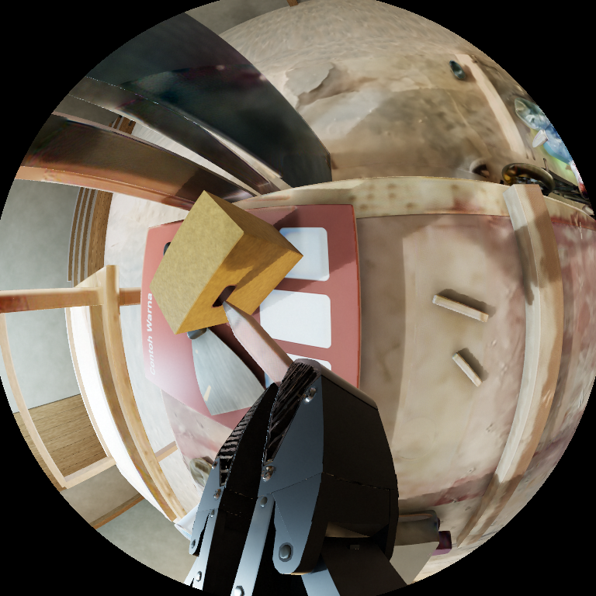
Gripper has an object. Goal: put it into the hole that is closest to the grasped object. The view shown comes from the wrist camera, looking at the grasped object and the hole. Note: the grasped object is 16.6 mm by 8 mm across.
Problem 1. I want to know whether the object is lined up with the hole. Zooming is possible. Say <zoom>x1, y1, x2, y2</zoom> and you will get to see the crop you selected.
<zoom>170, 260, 280, 370</zoom>
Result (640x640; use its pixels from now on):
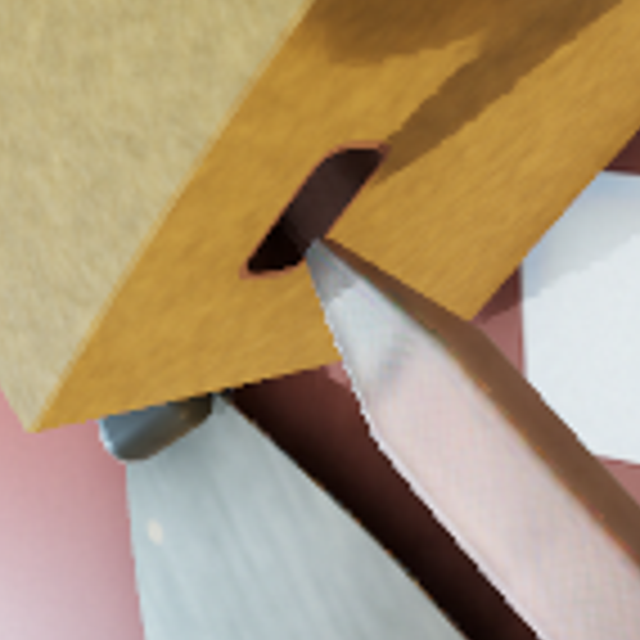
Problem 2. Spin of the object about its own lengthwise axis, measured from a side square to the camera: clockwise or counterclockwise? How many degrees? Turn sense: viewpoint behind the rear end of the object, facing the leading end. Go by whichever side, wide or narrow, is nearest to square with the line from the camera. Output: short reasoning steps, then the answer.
Across its leading end, its midline runs from (305, 258) to (322, 230)
Square to the camera, that would run from (299, 256) to (328, 232)
So it's rolled about 35° counterclockwise
Answer: 35 degrees counterclockwise
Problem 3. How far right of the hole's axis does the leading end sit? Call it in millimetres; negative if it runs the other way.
-2.2
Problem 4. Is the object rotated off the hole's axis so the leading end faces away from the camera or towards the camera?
away
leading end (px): (313, 244)
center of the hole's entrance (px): (313, 212)
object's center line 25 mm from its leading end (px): (447, 409)
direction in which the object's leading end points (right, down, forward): [-0.68, -0.67, 0.29]
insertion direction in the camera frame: [-0.66, -0.72, 0.20]
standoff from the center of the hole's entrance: 2.7 mm
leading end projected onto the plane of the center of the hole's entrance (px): (300, 226)
